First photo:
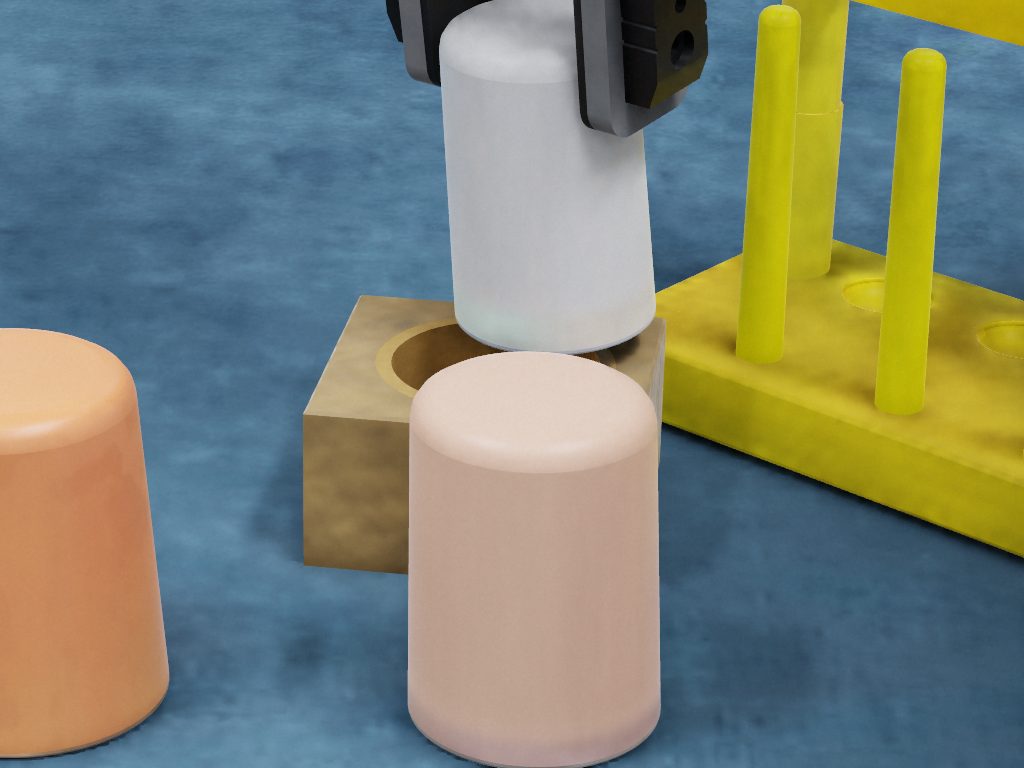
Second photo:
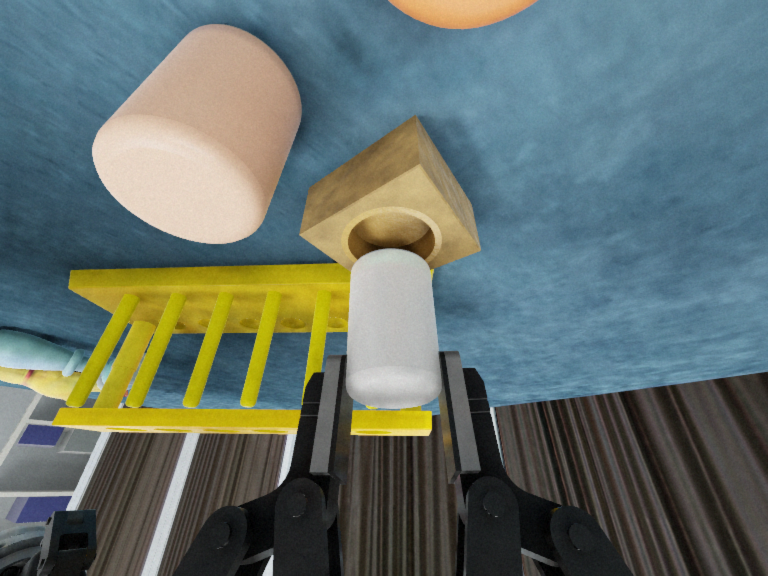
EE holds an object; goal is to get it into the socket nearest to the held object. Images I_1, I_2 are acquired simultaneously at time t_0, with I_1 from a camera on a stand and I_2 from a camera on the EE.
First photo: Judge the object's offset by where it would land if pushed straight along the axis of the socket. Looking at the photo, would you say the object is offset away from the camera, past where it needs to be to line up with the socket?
Yes

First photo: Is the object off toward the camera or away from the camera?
away from the camera

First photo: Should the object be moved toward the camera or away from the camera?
toward the camera

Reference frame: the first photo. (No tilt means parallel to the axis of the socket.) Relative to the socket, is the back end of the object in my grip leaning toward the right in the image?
No

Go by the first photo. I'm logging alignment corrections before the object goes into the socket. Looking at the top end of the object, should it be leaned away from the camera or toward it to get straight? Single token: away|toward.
away

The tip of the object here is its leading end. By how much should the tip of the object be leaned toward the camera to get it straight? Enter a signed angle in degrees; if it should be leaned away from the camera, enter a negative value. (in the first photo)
3°

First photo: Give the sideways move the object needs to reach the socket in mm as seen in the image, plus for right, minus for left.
-10.3 mm
